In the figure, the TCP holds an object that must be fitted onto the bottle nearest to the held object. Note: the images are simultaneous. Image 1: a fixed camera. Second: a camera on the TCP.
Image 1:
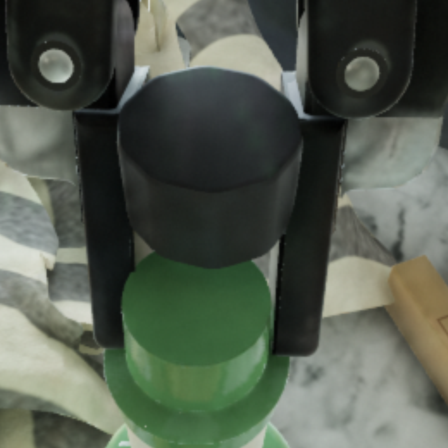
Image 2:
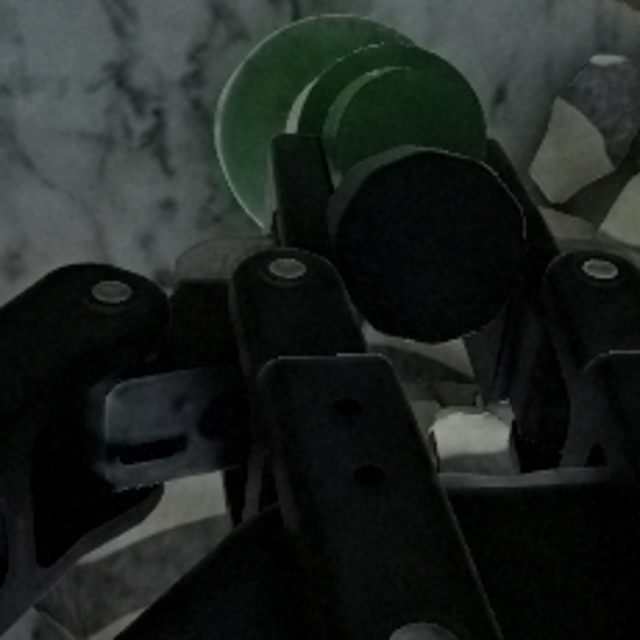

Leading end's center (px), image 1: x=209, y=203
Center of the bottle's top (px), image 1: x=196, y=298
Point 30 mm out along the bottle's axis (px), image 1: x=196, y=138
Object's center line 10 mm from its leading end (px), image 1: x=210, y=150
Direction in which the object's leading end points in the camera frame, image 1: [-0.02, 0.61, 0.79]
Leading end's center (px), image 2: x=409, y=236
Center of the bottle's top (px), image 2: x=412, y=143
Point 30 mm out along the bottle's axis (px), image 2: x=462, y=150
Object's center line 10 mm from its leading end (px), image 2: x=424, y=245
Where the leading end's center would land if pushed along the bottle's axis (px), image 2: x=400, y=231
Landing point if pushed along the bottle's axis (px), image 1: x=209, y=231
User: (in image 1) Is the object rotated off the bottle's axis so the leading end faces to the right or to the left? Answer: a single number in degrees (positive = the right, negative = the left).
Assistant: 0
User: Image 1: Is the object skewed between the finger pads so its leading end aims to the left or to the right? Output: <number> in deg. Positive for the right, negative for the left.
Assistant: -1
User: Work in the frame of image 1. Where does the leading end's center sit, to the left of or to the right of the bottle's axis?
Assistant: Right
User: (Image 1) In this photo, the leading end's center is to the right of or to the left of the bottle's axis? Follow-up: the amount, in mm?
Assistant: 2 mm right
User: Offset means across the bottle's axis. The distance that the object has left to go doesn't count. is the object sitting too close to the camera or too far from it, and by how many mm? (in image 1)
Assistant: too far from the camera, 11 mm
